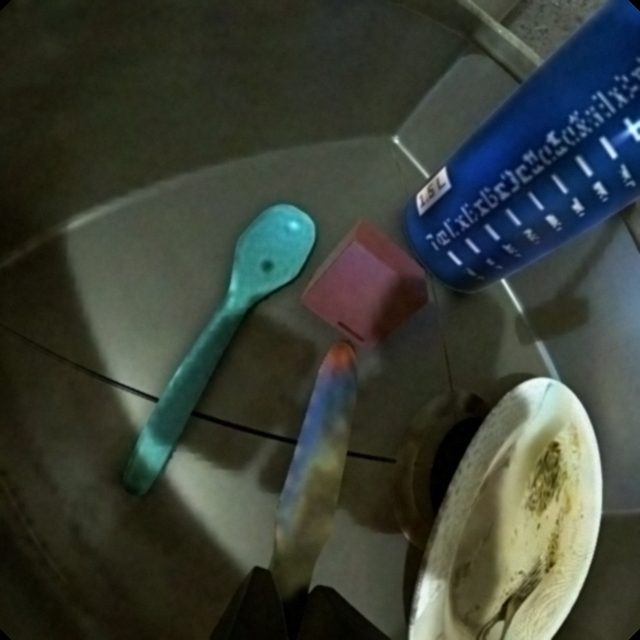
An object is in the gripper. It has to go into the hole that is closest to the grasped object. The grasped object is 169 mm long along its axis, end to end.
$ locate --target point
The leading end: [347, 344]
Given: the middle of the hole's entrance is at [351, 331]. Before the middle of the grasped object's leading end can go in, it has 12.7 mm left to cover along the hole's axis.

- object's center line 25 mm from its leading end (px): [337, 386]
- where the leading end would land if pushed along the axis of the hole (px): [351, 326]
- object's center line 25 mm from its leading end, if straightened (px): [336, 386]

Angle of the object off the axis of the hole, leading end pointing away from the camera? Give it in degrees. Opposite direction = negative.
0

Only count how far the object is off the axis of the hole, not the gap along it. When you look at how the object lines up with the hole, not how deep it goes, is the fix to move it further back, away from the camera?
Yes

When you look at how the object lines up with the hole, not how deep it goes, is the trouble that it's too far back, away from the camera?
No
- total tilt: 1 deg
